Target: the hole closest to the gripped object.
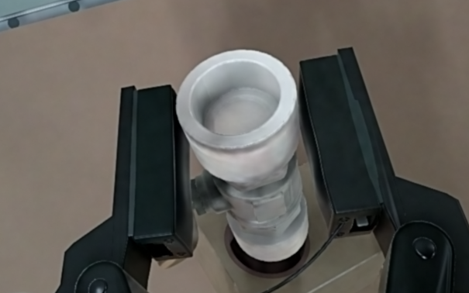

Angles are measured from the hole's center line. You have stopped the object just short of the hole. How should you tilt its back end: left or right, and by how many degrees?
Right, 9°
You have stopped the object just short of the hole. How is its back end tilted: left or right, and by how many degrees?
Left, 9°
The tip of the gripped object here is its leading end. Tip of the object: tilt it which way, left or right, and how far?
9° to the left
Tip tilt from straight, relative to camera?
17° away from the camera.
